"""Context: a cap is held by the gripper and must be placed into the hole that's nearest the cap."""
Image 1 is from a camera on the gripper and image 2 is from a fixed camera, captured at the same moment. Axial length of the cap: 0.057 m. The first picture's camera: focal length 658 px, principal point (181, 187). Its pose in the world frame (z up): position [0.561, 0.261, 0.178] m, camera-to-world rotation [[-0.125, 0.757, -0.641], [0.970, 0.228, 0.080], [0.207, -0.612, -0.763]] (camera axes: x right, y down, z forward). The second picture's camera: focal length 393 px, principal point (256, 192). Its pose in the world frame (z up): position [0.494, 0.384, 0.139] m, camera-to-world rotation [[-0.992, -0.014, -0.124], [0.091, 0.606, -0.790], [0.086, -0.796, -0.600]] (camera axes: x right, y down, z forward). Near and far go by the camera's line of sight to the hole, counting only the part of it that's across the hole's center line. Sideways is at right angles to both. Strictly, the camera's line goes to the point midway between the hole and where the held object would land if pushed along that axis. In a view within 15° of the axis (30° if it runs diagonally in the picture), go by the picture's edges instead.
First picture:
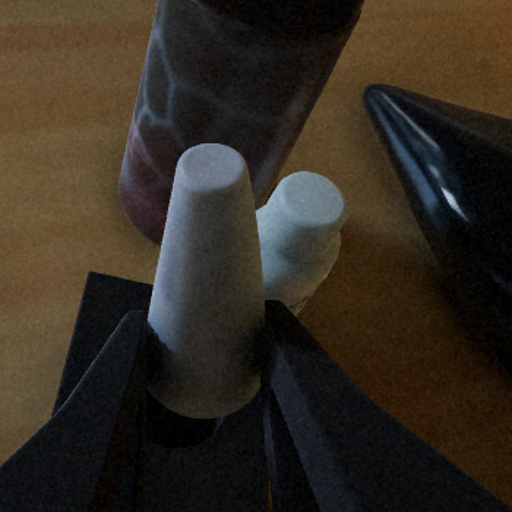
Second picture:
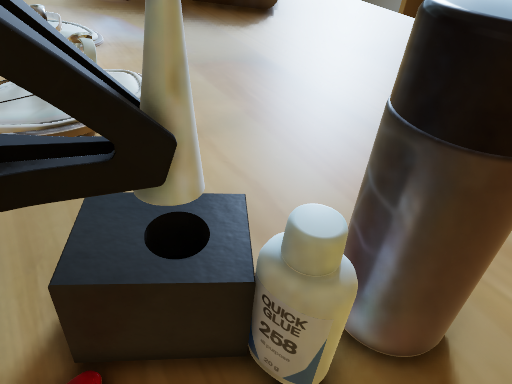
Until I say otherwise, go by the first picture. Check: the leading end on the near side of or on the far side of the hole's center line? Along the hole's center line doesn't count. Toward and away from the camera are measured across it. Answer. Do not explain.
Near side

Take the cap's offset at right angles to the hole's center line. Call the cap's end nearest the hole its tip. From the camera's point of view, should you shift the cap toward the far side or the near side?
The far side

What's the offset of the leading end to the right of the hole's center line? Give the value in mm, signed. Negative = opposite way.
2.3

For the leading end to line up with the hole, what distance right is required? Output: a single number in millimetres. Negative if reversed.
-2.3

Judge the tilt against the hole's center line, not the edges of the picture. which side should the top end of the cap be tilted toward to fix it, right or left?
right

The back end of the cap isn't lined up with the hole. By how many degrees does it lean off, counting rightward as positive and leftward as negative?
-11°
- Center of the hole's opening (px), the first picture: (173, 393)
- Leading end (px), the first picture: (202, 363)
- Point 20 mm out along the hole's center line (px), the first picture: (193, 354)
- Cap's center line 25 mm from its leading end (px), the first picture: (205, 295)
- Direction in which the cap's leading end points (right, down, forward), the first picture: [0.00, 0.64, 0.76]
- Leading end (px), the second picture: (169, 190)
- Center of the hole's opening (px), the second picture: (177, 233)
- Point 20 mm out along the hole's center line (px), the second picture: (175, 188)
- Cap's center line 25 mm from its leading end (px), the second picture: (166, 111)
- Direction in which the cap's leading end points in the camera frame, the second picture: [-0.06, 0.91, 0.42]
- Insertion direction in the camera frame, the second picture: [-0.09, 0.80, 0.60]
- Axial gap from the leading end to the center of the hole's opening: 20.6 mm
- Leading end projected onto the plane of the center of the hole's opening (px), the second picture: (172, 237)
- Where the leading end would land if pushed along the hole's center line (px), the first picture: (180, 402)

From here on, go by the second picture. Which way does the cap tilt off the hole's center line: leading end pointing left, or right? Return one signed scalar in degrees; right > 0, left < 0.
-1

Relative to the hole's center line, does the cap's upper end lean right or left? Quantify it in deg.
Right, 1 deg
